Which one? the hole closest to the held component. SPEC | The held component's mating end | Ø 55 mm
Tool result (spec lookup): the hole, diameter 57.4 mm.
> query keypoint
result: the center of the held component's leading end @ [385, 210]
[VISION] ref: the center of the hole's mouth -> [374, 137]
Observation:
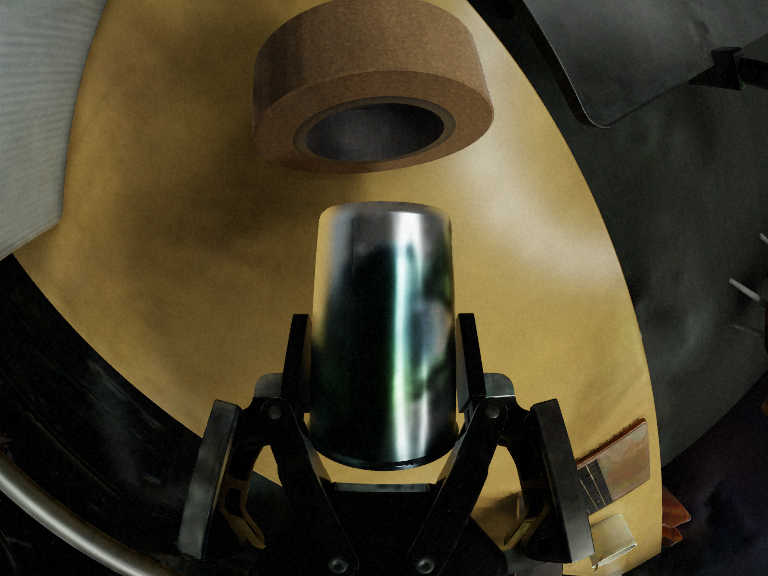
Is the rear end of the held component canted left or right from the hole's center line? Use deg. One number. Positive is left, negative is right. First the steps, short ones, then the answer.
Leading end at [385, 210]
50 mm back along its center line: [383, 335]
If it were straight, that would be at [399, 336]
The difference has a component of 16.3 px left
At about 2.51 px/mm, that's 16.3 / 2.51 = 6.5 mm
Its rear end leans asin(6.5 / 50) = 7° that way, so its leading end points right
Answer: +7
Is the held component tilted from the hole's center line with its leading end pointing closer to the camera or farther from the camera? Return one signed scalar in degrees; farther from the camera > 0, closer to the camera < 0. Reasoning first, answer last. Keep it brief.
If it were straight, the held component would be seen about 79° from end-on
It's seen about 81° from end-on
Its rear end leans 81 - 79 = 2° farther from the camera, so its leading end points closer to the camera
Answer: -2
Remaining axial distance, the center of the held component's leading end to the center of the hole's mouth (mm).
31.8 mm
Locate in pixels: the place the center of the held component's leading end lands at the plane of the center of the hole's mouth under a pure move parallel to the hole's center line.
[376, 137]
